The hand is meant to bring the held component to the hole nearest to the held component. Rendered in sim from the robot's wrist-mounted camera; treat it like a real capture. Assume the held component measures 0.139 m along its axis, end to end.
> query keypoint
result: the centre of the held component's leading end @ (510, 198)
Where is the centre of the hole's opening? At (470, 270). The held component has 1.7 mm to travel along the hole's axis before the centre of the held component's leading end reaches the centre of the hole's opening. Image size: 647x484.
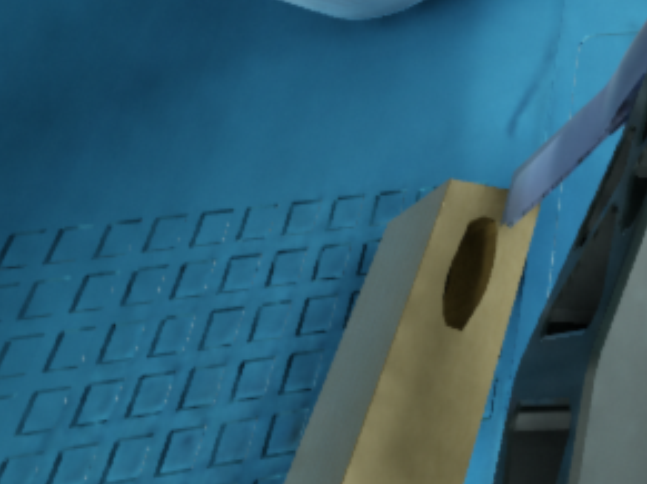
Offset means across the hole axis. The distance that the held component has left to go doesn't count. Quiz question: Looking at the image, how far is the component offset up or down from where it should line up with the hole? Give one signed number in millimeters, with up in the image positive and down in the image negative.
+7 mm
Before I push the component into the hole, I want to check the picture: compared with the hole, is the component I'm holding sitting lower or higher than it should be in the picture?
higher
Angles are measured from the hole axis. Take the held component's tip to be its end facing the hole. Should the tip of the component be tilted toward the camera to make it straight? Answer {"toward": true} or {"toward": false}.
{"toward": false}
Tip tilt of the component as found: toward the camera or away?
As found, the tip is tilted 2° toward the camera.
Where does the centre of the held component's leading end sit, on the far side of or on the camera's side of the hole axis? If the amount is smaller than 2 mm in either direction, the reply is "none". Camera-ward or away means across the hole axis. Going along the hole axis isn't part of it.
Far side
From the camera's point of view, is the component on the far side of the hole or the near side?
The far side
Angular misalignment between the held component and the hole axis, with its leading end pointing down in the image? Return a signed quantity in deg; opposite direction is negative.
5
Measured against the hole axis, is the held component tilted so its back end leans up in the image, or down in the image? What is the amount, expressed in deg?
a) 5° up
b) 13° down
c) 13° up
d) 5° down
a
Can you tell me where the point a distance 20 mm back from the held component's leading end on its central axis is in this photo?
(556, 156)
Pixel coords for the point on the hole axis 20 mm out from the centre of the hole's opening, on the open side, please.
(516, 247)
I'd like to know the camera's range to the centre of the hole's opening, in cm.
17.2 cm
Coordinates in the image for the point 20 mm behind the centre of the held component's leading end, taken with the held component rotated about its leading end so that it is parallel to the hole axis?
(556, 171)
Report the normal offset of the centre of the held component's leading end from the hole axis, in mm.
10
